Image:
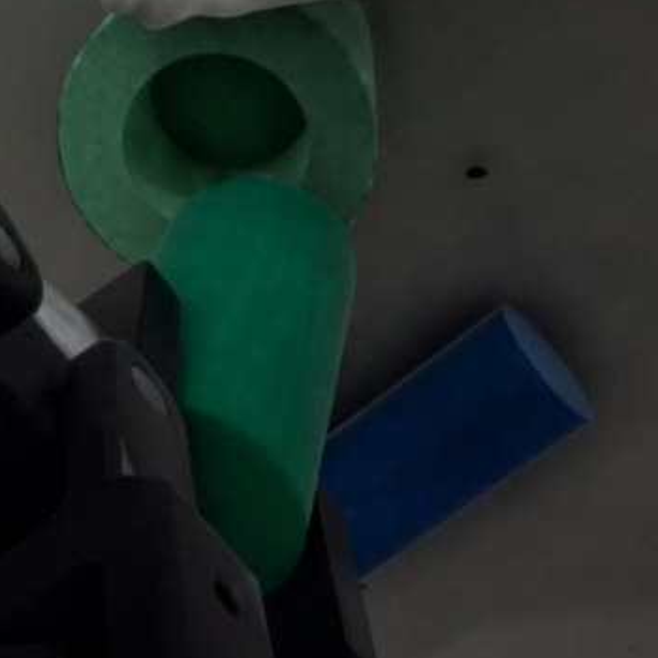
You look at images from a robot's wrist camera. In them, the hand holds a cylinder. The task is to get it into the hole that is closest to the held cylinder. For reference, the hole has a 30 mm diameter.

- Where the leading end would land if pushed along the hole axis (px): (267, 211)
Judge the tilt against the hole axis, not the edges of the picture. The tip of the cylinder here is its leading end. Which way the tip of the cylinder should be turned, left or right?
It should be turned to the left.
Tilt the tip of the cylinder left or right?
Left
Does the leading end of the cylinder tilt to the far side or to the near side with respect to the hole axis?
Near side
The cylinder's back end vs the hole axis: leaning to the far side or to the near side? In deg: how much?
Far side, 5°
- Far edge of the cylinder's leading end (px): (237, 349)
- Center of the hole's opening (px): (215, 145)
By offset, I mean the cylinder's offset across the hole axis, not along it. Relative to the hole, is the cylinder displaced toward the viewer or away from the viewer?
Away from the viewer
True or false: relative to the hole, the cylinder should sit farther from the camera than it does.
False
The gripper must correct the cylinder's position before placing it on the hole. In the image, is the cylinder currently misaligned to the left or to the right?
To the right
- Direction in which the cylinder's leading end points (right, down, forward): [0.16, -0.45, 0.88]
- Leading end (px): (257, 267)
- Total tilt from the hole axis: 6°
